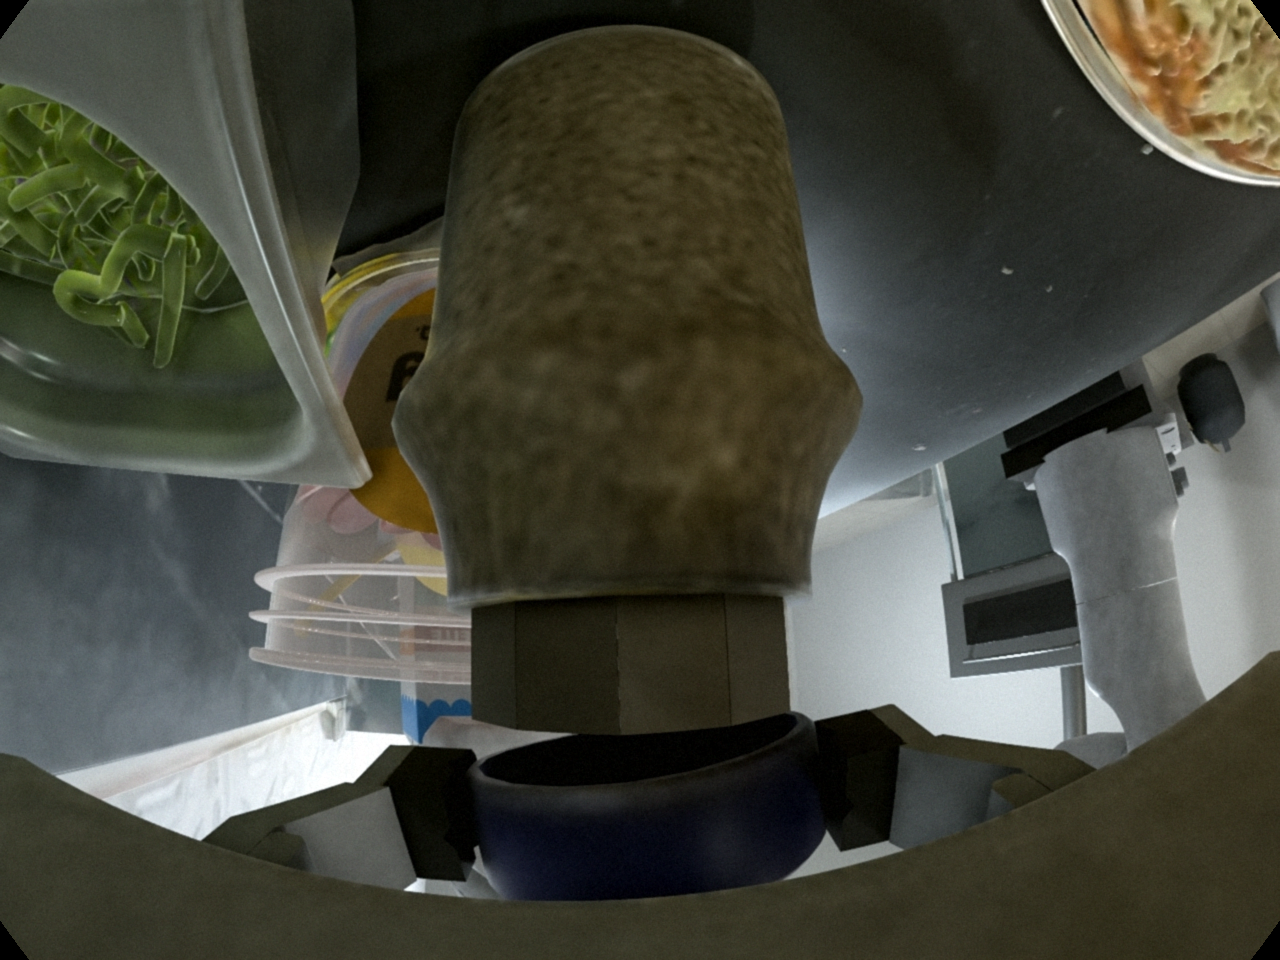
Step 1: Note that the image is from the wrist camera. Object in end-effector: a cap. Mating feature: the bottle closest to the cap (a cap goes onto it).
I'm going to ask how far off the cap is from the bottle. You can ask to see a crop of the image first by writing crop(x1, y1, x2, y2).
crop(320, 290, 990, 960)
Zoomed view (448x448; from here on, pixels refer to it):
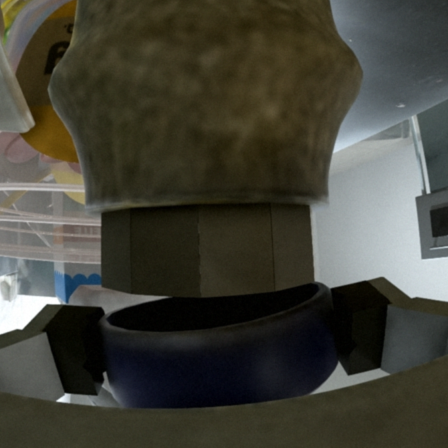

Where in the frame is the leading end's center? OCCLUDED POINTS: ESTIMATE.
(213, 303)

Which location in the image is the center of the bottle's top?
(210, 283)

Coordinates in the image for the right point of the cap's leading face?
(324, 281)

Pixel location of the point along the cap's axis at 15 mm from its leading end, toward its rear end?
(222, 359)

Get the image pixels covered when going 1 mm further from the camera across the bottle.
0.4

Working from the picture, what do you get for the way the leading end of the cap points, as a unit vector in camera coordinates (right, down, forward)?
[-0.15, -0.94, 0.31]

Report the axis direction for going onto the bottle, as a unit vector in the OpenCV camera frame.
[-0.04, -0.94, 0.33]

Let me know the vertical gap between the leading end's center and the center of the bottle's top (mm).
5.7

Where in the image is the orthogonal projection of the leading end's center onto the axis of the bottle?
(210, 306)

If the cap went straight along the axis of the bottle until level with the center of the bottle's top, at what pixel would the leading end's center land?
(212, 281)

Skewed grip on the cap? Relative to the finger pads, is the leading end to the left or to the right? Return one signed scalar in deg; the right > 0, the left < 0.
-4.1

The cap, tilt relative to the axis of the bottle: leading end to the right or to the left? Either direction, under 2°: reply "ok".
Left

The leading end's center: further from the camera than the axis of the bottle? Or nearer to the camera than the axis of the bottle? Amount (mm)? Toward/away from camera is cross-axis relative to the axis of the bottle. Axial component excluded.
Unclear from this view: probably between 2.0 mm nearer and 9.0 mm further. I'd look again from closer, or from another side.

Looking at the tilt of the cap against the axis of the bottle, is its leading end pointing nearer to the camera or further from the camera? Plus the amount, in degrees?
0.8° nearer

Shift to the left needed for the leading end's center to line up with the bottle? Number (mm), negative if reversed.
0.5
